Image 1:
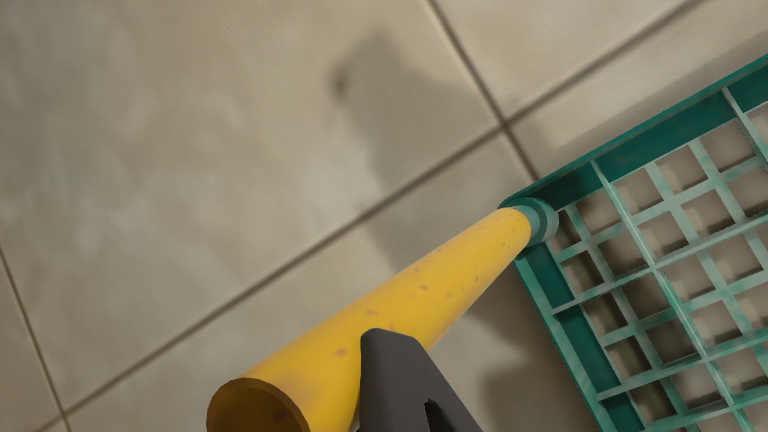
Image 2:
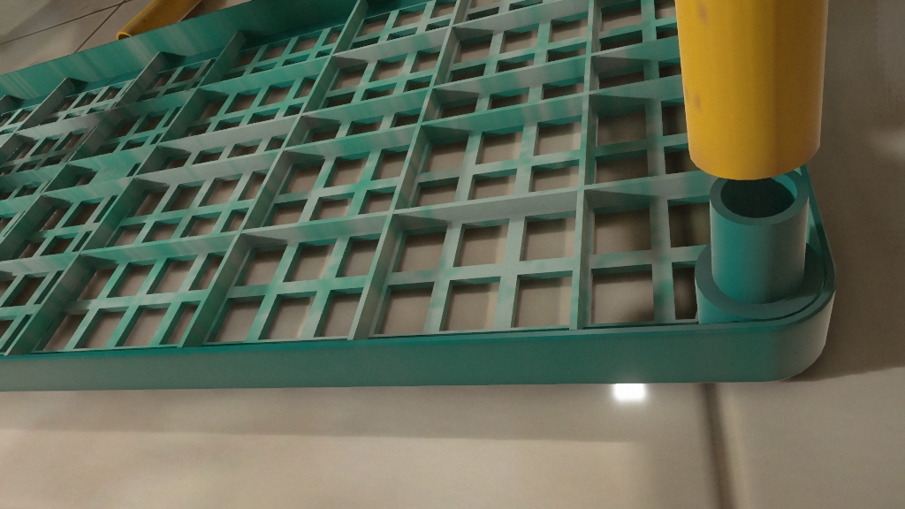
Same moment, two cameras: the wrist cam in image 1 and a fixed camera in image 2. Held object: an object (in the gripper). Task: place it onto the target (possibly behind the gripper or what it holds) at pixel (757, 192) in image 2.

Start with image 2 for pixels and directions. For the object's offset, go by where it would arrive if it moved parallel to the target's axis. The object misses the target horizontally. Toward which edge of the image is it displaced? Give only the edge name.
left
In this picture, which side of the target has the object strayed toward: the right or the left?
It has strayed toward the left.
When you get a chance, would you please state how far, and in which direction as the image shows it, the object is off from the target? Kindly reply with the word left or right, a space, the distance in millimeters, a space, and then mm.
left 1.0 mm
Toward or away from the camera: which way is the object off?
Away from the camera
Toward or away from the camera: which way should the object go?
Toward the camera
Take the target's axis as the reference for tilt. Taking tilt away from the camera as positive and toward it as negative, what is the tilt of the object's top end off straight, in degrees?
+7°
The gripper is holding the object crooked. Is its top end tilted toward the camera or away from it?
away
